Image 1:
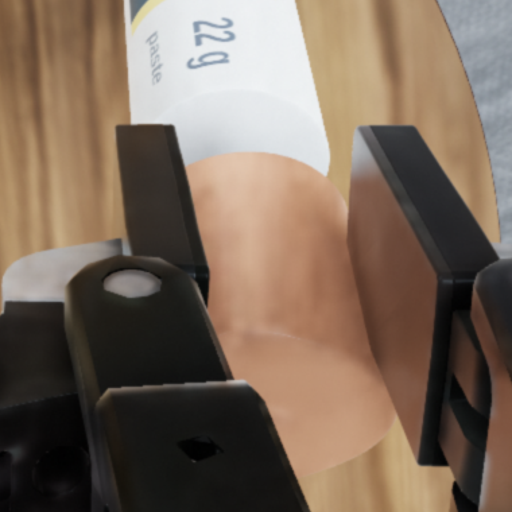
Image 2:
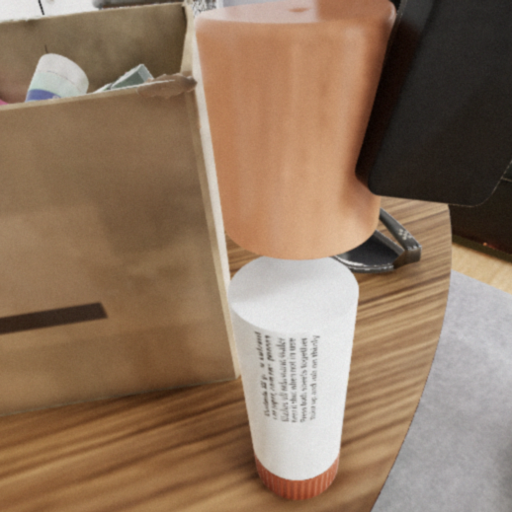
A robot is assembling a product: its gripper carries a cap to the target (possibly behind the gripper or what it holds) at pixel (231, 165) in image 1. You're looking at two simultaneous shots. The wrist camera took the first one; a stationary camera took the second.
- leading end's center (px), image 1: (240, 232)
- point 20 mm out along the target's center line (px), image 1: (245, 269)
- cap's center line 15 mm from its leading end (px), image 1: (255, 318)
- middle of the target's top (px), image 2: (292, 286)
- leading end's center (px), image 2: (299, 216)
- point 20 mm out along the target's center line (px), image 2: (289, 194)
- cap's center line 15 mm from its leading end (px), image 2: (299, 129)
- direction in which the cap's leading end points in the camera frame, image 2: [0.05, 0.72, 0.69]
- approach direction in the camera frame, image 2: [0.06, 0.74, 0.67]
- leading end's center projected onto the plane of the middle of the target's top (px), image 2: (300, 283)
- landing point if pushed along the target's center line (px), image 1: (229, 155)

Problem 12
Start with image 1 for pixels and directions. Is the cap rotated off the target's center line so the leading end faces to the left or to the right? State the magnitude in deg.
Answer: 1 degree left

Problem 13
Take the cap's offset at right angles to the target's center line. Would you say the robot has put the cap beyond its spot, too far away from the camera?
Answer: No

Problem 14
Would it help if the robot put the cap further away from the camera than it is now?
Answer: Yes

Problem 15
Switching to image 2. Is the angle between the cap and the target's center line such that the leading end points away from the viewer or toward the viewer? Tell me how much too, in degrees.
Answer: 1 degree away

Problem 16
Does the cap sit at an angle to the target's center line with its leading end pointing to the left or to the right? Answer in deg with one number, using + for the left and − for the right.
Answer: 1

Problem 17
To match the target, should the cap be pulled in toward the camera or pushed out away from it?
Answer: Pulled in
